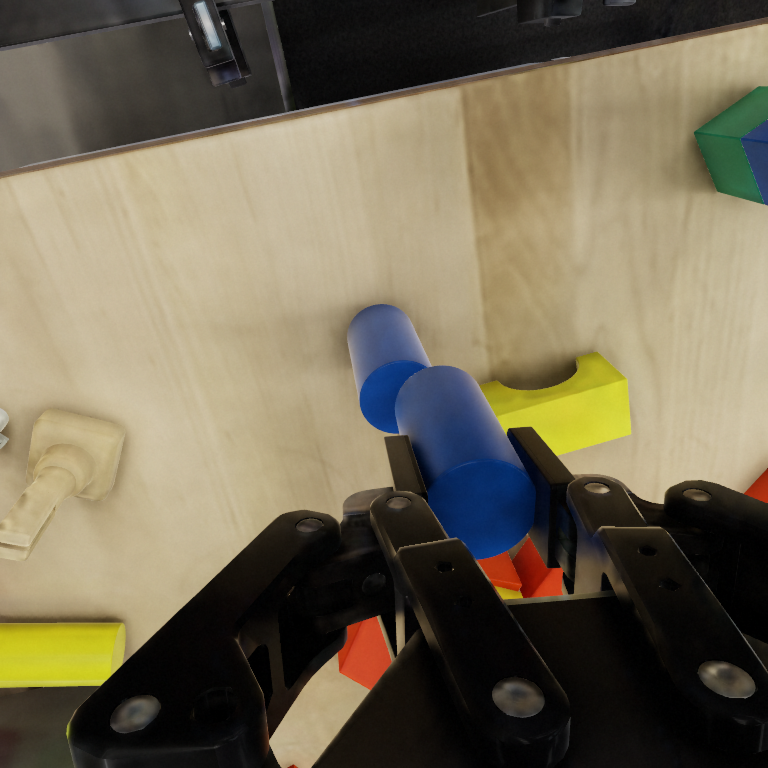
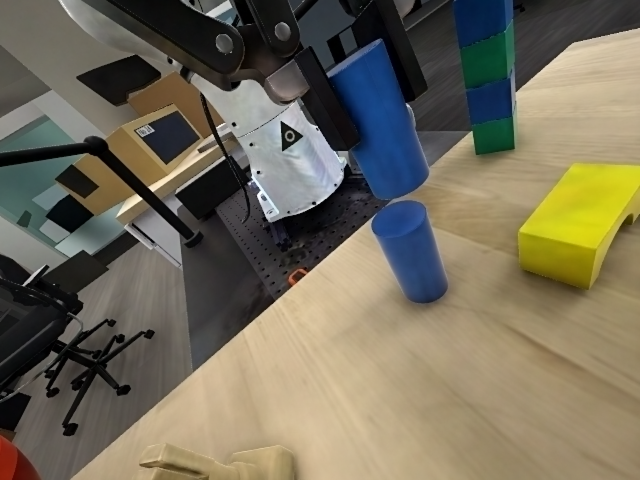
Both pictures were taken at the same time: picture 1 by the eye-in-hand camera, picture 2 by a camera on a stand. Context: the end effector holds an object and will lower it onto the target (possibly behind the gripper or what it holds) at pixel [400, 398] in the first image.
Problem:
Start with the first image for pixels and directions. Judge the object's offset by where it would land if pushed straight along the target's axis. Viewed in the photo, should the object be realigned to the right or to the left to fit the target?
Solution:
Left
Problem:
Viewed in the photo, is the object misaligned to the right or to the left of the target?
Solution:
Right
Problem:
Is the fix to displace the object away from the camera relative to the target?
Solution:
Yes
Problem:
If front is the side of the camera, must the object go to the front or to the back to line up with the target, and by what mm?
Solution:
To the back, 0.8 mm.
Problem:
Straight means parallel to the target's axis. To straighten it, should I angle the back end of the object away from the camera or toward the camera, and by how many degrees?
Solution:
Away from the camera, 4 degrees
